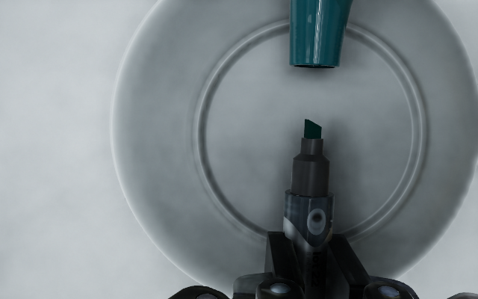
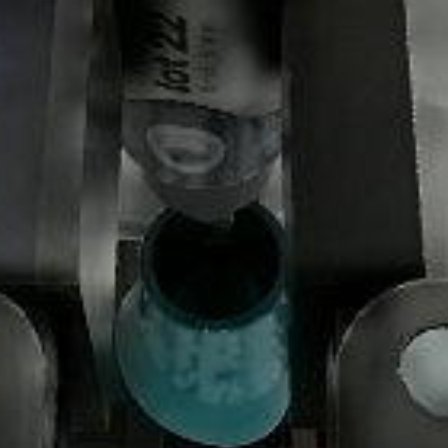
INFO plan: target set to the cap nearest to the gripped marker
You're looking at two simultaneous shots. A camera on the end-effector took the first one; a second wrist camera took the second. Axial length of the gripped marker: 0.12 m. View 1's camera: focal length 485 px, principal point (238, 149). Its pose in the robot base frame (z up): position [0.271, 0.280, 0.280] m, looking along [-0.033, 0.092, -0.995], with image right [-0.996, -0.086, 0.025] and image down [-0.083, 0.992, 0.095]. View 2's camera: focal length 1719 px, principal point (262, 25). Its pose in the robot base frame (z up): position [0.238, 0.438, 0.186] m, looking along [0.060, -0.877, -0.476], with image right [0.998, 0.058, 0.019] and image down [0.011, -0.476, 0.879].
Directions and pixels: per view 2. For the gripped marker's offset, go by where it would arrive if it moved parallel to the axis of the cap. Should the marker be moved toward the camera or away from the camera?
away from the camera
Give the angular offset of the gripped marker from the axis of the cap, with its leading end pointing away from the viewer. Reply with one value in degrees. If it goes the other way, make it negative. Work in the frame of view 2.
0
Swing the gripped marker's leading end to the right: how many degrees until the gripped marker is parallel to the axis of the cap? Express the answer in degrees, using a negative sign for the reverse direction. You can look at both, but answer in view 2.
0
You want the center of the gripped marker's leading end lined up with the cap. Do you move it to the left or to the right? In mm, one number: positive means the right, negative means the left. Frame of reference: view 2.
-0.3
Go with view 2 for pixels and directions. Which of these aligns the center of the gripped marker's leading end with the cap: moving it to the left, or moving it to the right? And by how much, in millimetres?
0.3 mm left
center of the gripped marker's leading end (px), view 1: (311, 119)
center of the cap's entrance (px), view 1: (314, 66)
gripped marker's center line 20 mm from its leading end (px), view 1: (307, 180)
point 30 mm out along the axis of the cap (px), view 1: (308, 157)
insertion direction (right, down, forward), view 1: [0.05, -0.99, -0.11]
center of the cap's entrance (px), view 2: (215, 258)
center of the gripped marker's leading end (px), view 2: (217, 212)
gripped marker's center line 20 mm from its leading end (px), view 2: (214, 123)
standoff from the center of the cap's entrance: 17.1 mm
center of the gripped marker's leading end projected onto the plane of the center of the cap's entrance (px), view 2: (218, 276)
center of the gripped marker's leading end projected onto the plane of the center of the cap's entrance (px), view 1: (314, 66)
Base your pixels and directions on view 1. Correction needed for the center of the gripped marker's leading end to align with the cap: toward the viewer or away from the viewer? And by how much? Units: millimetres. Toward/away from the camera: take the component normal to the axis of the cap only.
2.0 mm away
